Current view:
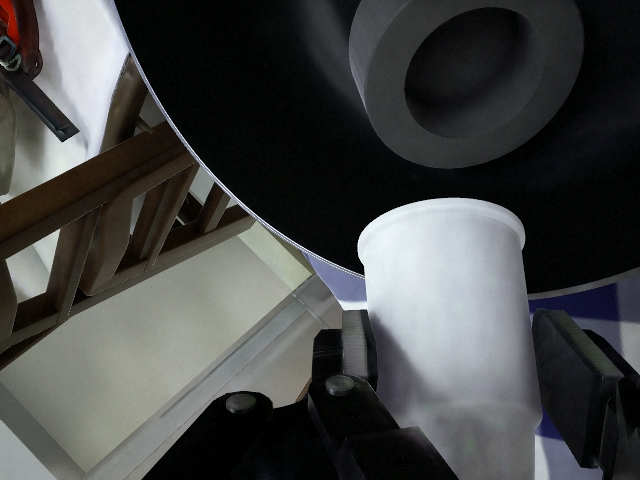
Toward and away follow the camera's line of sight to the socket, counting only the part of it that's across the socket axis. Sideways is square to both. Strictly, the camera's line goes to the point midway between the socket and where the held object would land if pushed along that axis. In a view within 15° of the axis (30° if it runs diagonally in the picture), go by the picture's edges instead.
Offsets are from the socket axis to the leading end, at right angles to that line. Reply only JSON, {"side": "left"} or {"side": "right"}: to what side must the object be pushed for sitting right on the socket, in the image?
{"side": "right"}

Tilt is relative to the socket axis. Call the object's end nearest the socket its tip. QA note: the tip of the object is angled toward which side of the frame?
Right

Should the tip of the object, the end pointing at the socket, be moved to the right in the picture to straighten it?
No

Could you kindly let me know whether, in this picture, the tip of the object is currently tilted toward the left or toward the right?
The tip is tilted toward the right.

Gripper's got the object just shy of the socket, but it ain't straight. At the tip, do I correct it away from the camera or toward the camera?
Away
